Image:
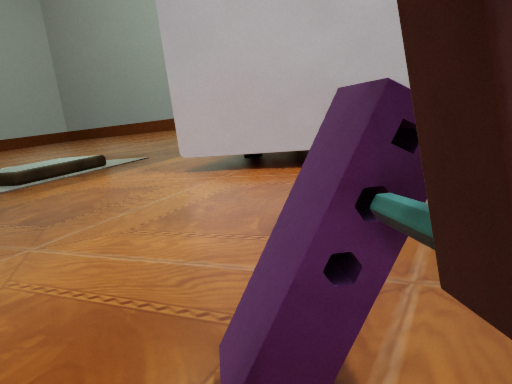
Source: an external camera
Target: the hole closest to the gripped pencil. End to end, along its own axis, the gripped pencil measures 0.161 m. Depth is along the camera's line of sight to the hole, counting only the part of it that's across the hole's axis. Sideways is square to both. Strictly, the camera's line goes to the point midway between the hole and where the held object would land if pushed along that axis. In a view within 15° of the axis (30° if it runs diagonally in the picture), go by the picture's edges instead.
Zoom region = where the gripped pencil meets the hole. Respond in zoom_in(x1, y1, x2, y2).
zoom_in(320, 130, 440, 250)
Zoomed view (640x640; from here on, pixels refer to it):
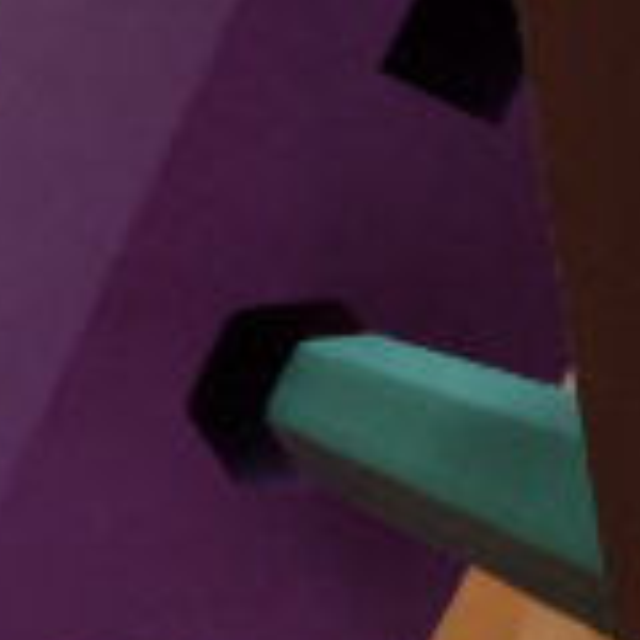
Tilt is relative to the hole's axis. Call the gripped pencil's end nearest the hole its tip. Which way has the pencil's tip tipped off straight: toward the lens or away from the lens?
Away from the lens, by 7°.
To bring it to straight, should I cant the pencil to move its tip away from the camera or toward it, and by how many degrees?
Tip toward the camera, 7°
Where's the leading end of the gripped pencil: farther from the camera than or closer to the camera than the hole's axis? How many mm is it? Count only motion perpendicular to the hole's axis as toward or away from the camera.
2.8 mm closer
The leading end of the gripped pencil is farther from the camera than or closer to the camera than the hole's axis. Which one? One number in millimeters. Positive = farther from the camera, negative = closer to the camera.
-2.8
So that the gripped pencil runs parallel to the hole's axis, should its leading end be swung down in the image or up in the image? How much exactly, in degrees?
2° up
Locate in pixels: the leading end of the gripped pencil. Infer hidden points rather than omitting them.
(340, 406)
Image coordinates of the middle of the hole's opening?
(292, 396)
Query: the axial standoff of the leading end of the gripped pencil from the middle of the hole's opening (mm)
11.7
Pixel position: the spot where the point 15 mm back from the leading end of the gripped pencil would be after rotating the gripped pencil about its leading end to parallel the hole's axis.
(466, 473)
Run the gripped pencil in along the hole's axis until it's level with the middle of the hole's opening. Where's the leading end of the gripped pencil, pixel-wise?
(261, 364)
